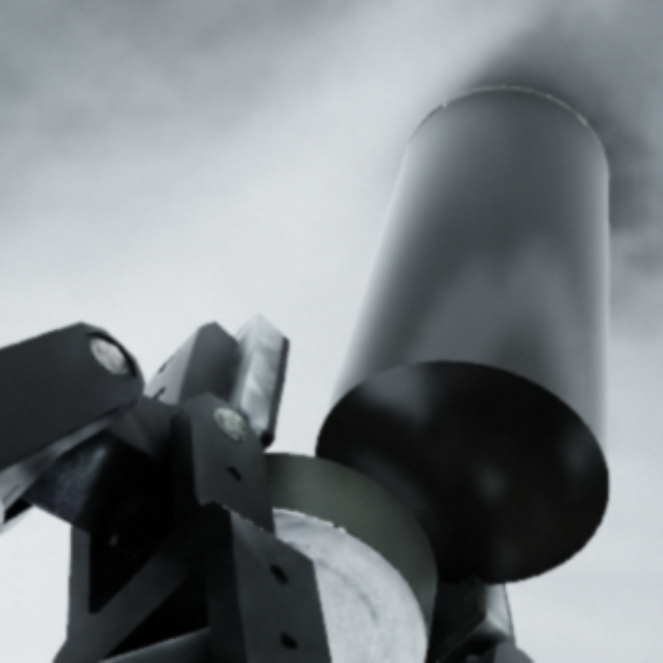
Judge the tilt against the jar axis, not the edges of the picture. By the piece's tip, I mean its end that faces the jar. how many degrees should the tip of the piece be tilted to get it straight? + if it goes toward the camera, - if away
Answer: +3°
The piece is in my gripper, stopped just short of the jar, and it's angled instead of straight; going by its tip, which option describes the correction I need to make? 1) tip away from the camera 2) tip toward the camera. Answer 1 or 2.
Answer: 2
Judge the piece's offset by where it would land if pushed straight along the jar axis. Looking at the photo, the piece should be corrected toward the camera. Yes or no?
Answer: Yes
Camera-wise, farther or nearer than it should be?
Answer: Farther
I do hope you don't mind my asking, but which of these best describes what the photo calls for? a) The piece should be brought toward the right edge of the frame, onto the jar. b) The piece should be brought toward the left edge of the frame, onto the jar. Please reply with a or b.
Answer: a
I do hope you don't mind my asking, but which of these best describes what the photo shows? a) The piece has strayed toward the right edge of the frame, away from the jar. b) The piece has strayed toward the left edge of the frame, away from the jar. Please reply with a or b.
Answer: b
